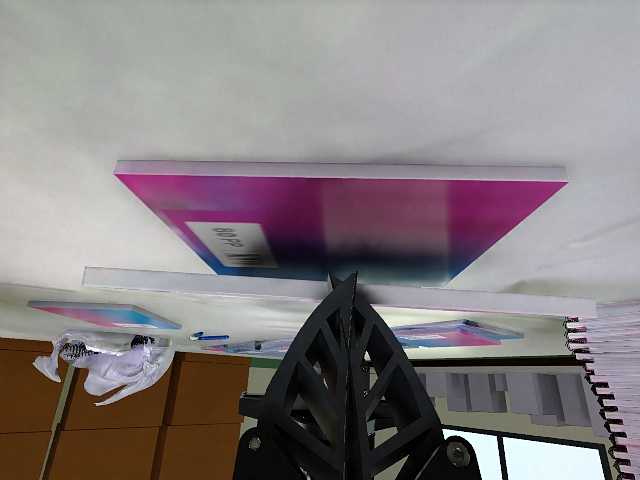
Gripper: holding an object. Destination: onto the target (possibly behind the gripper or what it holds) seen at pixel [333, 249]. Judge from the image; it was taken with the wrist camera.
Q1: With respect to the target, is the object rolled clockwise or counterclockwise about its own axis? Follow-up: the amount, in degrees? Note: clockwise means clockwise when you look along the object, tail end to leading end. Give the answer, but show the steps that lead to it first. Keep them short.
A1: Across its leading end, its midline runs from [172, 280] to [490, 300]
Matched to the target, that would run from [174, 281] to [493, 300]
So it's rolled about 2° clockwise
So: 2 deg clockwise
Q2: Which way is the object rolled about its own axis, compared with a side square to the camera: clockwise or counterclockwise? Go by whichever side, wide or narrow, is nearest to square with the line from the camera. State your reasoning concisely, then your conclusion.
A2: Across its leading end, its midline runs from [172, 280] to [490, 300]
Square to the camera, that would run from [174, 281] to [493, 300]
So it's rolled about 2° clockwise
So: Clockwise
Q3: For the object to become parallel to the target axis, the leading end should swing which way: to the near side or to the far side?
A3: Far side
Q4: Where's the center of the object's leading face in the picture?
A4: [331, 290]
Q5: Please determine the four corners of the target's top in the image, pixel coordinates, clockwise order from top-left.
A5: [111, 173], [570, 181], [442, 287], [224, 281]
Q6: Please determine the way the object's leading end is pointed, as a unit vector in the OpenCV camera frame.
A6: [0.06, -0.98, 0.18]
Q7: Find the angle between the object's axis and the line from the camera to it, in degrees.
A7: 88
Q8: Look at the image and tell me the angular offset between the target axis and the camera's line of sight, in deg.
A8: 70
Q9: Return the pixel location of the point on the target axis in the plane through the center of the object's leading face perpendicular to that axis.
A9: [332, 293]
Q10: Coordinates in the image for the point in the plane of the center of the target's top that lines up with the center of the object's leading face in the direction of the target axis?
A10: [332, 245]
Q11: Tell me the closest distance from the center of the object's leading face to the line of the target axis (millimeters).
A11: 7.3
